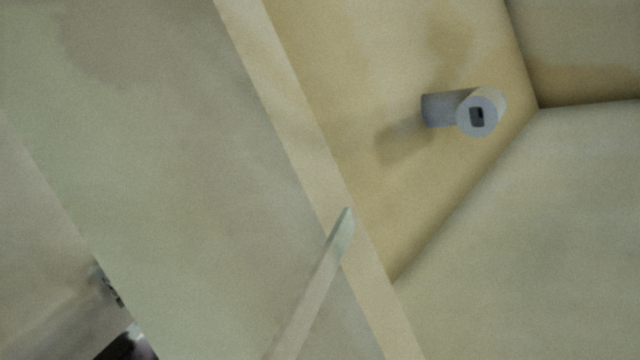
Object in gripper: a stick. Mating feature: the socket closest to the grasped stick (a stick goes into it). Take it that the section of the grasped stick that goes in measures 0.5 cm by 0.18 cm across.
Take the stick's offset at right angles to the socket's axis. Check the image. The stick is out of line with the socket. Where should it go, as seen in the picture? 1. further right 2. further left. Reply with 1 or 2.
1
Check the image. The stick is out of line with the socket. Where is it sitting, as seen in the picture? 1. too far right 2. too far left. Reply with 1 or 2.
2
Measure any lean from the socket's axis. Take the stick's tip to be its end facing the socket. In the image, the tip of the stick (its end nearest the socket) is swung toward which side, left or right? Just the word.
left
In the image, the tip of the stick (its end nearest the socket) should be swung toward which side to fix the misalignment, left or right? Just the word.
right
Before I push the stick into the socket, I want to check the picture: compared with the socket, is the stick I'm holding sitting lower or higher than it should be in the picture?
higher
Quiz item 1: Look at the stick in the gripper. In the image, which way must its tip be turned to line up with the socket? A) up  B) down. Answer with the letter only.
B
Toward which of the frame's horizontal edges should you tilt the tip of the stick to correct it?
Toward the bottom edge
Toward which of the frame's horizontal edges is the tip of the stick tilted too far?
Toward the top edge
